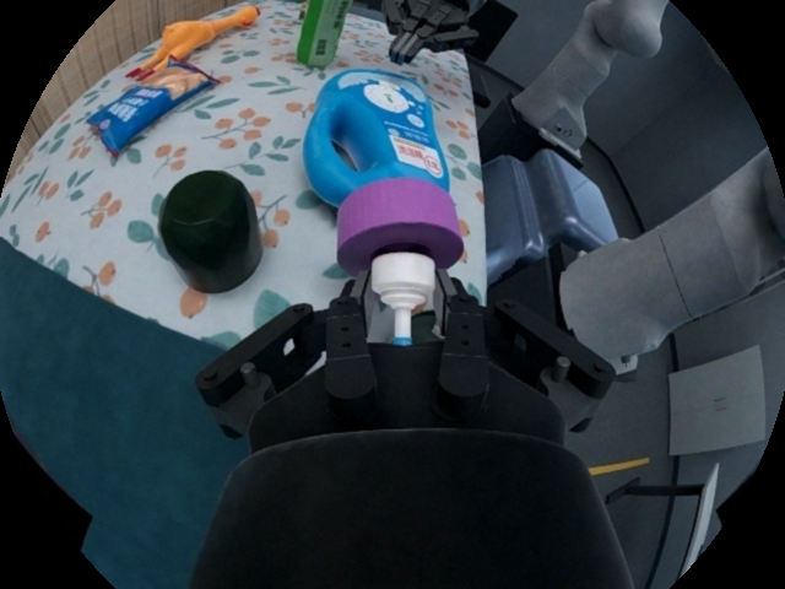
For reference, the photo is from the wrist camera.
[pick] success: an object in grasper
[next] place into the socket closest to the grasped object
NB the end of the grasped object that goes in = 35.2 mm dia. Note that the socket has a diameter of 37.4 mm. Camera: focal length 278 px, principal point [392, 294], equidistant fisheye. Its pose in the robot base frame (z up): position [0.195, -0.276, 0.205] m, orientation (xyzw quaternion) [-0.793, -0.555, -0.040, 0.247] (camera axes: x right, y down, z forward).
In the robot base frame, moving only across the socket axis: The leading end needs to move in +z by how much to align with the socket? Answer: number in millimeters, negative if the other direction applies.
-2.6

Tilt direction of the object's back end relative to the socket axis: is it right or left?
left

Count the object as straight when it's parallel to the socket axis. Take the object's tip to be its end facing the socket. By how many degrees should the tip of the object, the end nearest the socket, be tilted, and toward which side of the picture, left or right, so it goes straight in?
5.9° to the left

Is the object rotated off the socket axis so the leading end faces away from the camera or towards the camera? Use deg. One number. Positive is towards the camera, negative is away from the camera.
6.3

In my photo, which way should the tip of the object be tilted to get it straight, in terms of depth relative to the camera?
Away from the camera

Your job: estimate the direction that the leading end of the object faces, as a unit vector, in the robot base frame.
[-0.92, 0.37, 0.14]

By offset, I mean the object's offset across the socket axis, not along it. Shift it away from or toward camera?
Away

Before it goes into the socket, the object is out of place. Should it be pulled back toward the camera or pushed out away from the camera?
Pushed out
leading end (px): [403, 263]
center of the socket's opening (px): [401, 259]
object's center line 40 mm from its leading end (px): [402, 334]
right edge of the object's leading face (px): [434, 263]
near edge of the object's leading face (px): [401, 251]
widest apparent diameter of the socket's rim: 64 px
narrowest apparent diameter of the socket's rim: 30 px
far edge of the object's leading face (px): [404, 273]
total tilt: 8.6°
